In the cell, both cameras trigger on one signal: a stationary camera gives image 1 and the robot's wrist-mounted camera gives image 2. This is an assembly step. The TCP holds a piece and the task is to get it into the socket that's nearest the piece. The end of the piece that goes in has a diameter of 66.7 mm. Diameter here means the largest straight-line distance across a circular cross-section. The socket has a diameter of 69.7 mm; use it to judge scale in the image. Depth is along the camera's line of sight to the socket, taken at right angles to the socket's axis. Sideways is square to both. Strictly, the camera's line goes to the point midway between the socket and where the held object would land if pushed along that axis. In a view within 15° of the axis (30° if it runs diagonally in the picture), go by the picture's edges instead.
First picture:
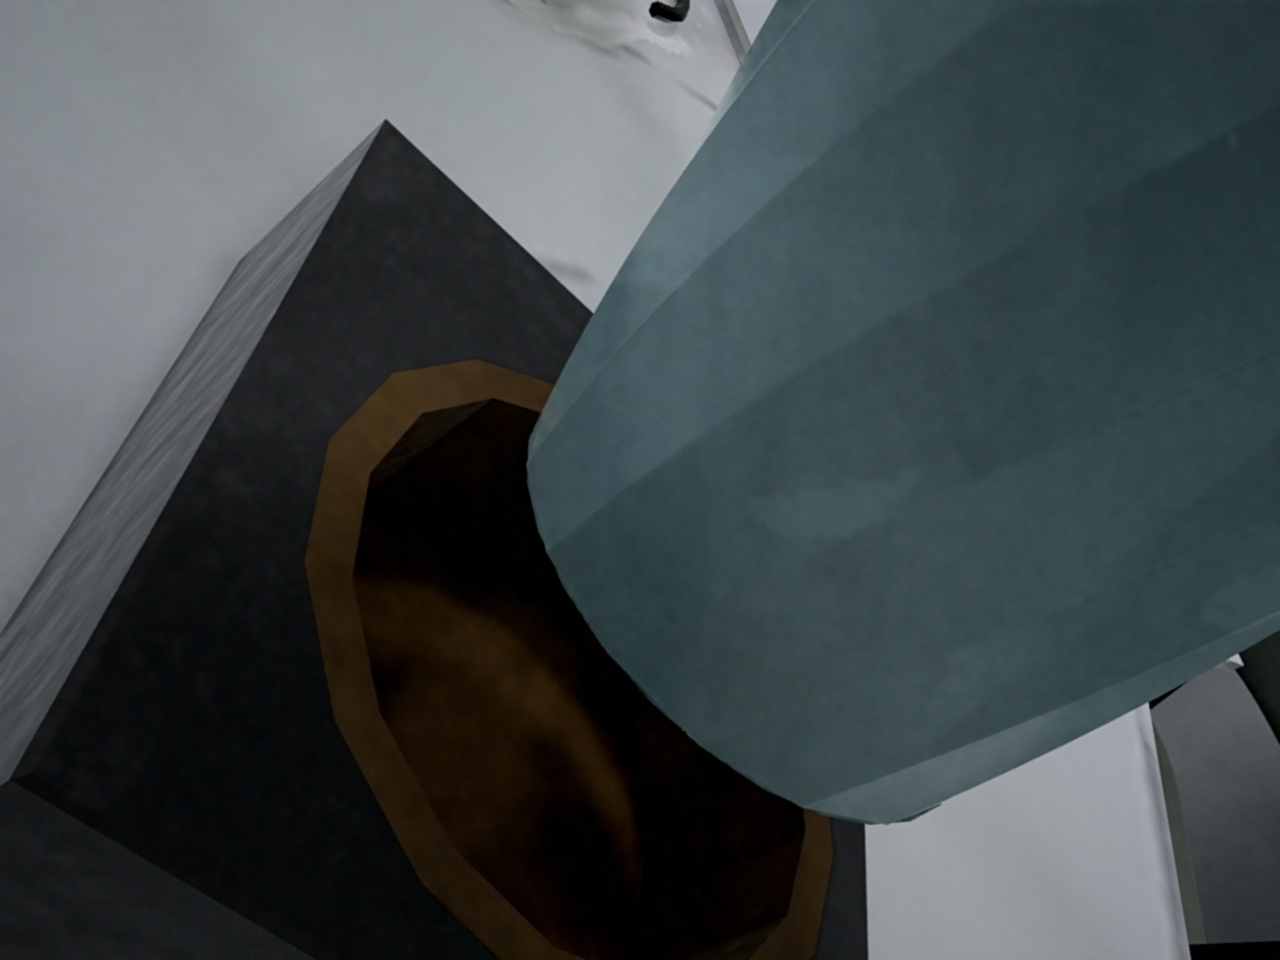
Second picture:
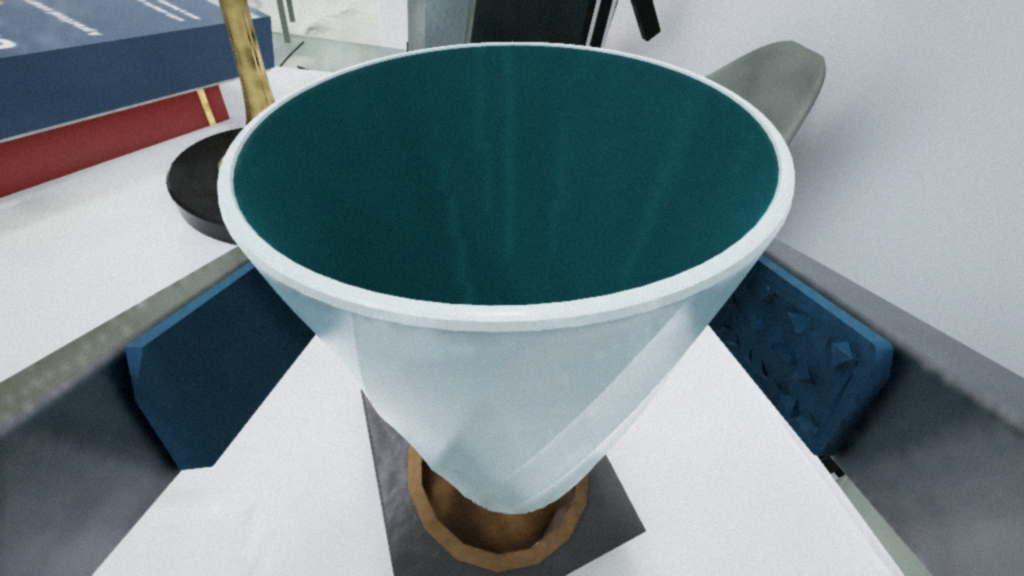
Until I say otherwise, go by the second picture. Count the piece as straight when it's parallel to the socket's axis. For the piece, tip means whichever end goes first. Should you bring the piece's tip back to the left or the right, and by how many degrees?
The left, 12°
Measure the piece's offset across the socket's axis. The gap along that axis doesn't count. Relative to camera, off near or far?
Far
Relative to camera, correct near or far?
Near
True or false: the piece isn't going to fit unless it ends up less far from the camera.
True
